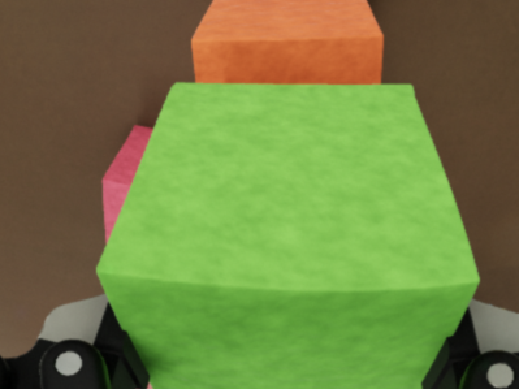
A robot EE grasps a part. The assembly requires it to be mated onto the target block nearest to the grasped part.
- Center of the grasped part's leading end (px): (292, 174)
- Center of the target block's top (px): (289, 123)
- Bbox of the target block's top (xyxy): [189, 34, 385, 193]
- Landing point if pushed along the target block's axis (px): (292, 123)
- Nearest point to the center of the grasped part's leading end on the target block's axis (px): (288, 174)
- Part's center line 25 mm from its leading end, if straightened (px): (292, 234)
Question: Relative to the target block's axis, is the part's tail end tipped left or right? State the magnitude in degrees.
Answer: 1 degree left
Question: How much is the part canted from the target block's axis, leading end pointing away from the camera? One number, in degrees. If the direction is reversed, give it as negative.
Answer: -4
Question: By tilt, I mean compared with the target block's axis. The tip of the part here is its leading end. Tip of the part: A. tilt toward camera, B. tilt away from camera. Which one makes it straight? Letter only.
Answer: B
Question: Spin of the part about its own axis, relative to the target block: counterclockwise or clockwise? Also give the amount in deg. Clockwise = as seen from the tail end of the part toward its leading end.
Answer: 1 degree clockwise
